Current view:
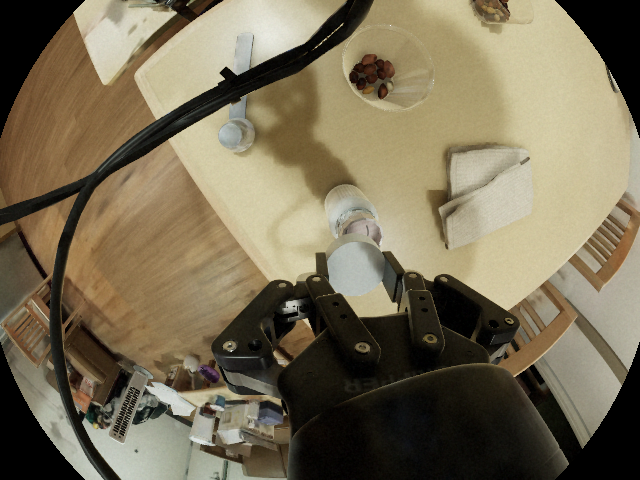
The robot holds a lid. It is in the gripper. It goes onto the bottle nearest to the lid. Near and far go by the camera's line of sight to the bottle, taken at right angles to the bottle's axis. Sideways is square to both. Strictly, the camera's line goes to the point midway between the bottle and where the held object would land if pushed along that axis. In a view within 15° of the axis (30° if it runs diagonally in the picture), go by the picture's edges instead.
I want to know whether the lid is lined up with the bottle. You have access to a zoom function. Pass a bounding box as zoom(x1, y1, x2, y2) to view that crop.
zoom(290, 200, 420, 330)
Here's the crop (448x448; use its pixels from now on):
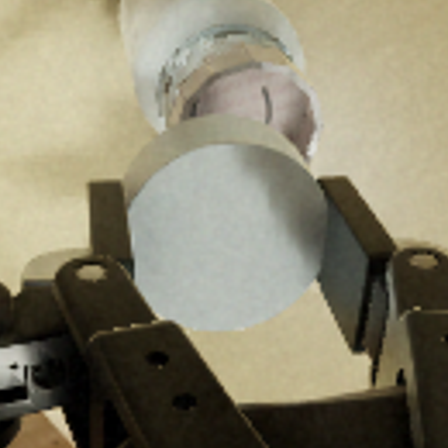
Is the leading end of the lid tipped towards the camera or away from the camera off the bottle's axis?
away
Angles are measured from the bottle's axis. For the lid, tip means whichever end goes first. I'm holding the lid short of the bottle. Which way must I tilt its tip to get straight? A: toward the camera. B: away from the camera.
A
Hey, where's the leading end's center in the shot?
(215,208)
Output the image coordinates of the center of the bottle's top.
(251,132)
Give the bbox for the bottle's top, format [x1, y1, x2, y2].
[175, 60, 324, 197]
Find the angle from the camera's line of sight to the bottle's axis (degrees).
30 degrees
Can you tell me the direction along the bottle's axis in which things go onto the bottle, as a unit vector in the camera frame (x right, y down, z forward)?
[-0.06, -0.45, 0.89]
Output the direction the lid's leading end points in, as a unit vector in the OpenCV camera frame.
[-0.02, -0.35, 0.94]
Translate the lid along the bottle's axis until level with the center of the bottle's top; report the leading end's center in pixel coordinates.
(196,153)
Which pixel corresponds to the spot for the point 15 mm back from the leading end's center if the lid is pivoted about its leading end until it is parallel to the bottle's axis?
(228,246)
